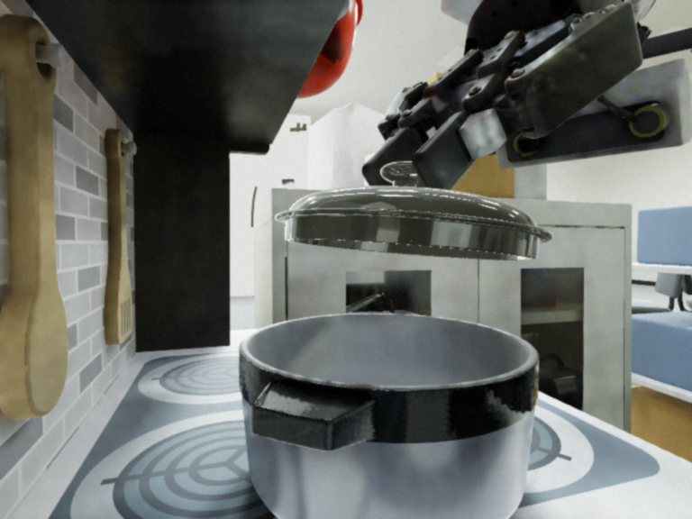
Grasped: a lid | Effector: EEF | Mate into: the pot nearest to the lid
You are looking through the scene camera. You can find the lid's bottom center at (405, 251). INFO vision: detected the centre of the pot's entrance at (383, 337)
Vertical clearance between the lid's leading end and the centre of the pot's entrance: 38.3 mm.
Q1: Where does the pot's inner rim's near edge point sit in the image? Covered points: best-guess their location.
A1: (378, 384)
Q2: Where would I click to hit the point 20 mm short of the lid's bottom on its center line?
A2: (408, 208)
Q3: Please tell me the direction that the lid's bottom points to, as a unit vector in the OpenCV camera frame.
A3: [-0.09, 1.00, 0.00]
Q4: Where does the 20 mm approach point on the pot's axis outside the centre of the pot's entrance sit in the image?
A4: (384, 292)
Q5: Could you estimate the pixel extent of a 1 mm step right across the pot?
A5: 2.3
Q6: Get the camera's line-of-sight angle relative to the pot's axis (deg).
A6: 77°
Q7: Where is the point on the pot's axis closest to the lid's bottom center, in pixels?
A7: (384, 251)
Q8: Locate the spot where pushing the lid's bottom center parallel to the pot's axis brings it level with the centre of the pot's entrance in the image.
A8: (404, 331)
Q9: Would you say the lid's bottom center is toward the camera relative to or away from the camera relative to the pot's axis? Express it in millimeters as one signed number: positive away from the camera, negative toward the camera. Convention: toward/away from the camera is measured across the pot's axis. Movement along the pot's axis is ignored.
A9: +13.0
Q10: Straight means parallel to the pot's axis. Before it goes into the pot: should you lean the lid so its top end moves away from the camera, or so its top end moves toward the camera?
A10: toward
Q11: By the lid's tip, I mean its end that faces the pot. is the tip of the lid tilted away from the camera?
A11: no
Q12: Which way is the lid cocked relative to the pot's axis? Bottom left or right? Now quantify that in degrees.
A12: left, 4°
